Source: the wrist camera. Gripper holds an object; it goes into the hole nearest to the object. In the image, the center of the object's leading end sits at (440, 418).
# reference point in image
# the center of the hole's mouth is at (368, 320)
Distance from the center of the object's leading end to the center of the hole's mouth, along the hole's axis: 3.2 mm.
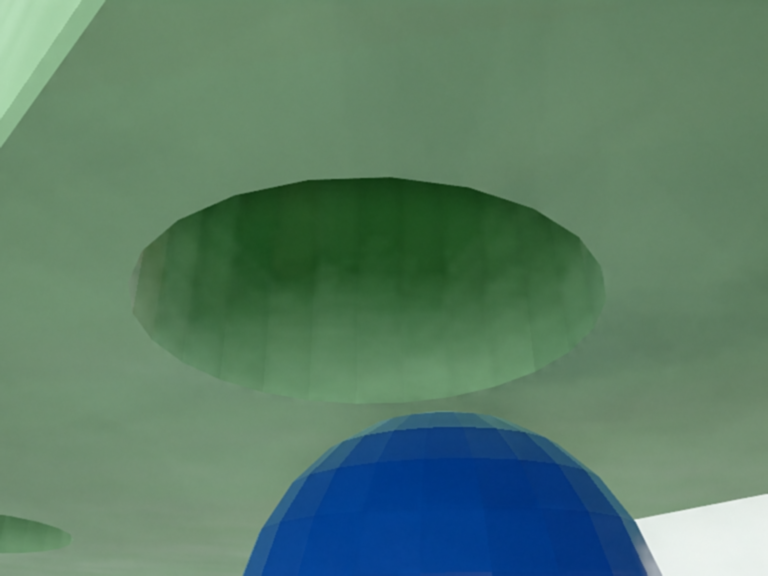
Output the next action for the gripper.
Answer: Tilt the object's tail end 5.2 degrees toward the camera, pivoting on its leading end. Move the object 3.7 mm left and 5.8 mm toward the camera. Then push it straight in.
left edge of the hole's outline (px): (139, 325)
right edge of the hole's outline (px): (601, 315)
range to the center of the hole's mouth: 3.8 cm
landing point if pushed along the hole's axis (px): (438, 364)
